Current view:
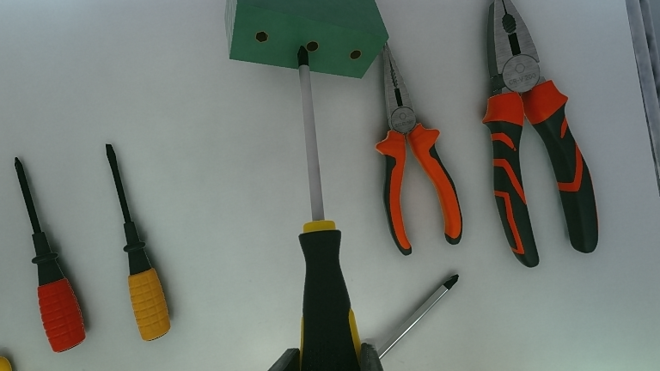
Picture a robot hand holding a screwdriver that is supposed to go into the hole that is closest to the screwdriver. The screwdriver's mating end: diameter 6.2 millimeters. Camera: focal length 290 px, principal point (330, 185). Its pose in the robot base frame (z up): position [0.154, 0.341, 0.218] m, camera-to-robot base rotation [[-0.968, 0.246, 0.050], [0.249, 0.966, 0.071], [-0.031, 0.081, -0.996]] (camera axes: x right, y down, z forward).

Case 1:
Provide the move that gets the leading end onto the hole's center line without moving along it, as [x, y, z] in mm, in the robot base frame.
[-5.9, 1.1, -2.3]

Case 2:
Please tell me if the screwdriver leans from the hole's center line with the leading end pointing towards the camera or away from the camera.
towards

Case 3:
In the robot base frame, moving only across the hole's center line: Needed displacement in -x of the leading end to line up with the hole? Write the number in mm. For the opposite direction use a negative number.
5.9

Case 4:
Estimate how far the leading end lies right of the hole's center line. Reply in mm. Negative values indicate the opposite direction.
-5.9

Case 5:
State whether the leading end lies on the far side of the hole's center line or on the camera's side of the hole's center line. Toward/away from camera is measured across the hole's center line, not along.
camera's side

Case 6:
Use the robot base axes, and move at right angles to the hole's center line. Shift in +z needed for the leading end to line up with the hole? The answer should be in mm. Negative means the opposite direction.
-2.3

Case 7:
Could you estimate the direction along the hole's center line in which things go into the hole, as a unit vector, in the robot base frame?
[0.00, -0.91, -0.42]

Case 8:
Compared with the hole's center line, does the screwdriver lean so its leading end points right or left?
right

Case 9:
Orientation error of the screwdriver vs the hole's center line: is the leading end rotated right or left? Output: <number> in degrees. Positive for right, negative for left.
7

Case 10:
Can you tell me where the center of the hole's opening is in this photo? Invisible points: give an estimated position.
(312, 46)

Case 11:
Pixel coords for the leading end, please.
(301, 46)

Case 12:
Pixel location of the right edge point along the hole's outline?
(318, 44)

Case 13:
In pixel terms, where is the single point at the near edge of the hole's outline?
(311, 41)

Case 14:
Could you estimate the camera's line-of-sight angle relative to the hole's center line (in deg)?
44°

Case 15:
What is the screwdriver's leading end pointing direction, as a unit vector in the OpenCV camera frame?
[-0.10, -0.97, 0.23]

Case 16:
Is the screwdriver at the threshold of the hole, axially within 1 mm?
yes

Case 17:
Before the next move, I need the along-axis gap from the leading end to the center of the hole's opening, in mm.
0.6 mm

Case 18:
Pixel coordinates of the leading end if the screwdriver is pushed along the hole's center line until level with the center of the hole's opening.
(301, 45)
